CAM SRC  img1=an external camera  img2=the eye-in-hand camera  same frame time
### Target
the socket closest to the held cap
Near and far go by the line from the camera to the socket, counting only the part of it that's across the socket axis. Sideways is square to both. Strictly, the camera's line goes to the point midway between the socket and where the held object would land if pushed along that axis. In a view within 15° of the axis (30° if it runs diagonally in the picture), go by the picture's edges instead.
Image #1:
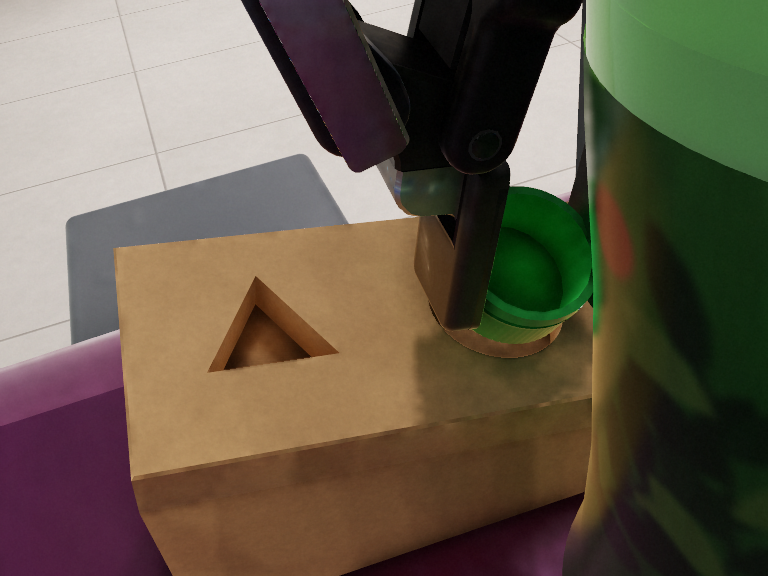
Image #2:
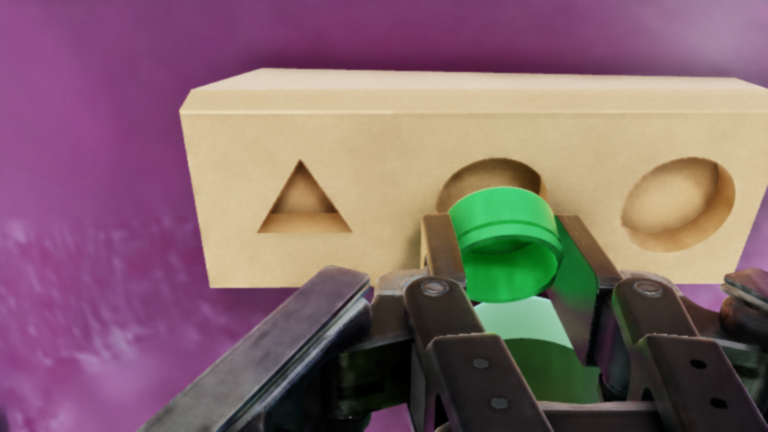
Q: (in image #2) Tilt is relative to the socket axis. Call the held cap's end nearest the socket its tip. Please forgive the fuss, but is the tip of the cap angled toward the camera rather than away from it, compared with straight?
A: Yes
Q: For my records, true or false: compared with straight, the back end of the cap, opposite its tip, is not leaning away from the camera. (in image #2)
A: False
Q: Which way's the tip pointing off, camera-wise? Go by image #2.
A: Toward the camera.
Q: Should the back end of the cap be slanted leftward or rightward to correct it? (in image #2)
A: It should be slanted rightward.
